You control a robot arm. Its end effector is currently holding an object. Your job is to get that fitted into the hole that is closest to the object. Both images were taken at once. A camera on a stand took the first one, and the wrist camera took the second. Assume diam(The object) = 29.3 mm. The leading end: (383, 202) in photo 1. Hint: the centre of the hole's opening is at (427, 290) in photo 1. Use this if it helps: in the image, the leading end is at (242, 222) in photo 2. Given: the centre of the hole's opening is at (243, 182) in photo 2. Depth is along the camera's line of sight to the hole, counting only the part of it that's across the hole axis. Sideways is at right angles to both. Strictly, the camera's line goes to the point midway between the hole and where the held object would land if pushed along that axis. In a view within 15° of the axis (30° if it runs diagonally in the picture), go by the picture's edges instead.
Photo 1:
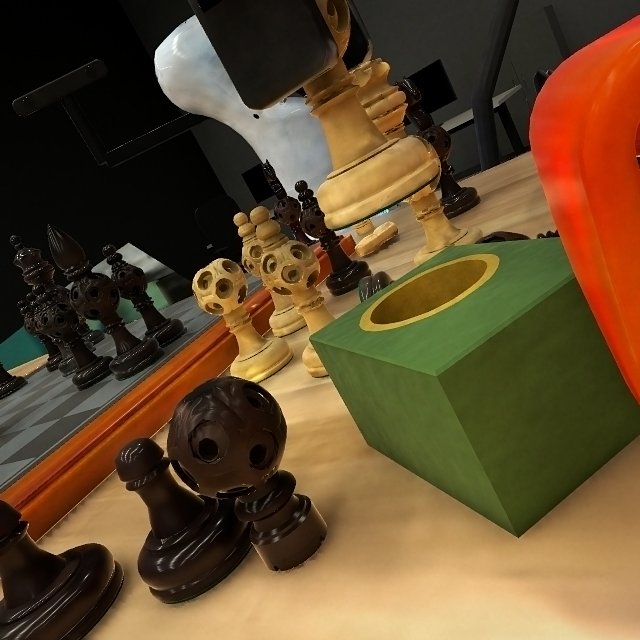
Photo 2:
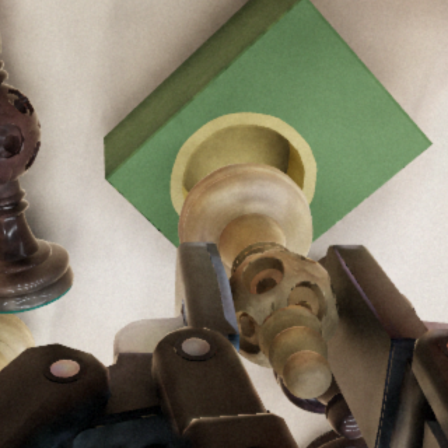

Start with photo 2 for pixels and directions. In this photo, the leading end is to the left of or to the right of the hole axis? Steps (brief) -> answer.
Leading end at (242, 222), hole at (243, 182)
Gap along the axis ≈ 23.1 mm
Pushed straight in, it lands at (228, 186)
Its miss has a component of 15.3 px left
Scale that way ≈ 4.07 px/mm
Offset = 15.3 / 4.07 = 3.8 mm
Answer: left

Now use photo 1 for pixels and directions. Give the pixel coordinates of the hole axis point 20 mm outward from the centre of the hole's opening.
(390, 216)

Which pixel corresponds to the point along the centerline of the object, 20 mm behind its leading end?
(344, 123)

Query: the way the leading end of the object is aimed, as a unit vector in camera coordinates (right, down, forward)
[0.47, 0.85, 0.23]

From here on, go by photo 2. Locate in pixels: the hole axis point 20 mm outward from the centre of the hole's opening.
(257, 212)

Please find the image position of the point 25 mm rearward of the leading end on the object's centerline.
(262, 271)

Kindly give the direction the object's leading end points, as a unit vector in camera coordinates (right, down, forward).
[0.00, -0.40, 0.91]

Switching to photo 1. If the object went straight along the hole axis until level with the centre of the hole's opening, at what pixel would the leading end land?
(425, 287)

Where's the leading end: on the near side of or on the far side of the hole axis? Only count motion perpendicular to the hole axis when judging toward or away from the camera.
far side

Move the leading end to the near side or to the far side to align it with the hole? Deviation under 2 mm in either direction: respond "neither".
near side
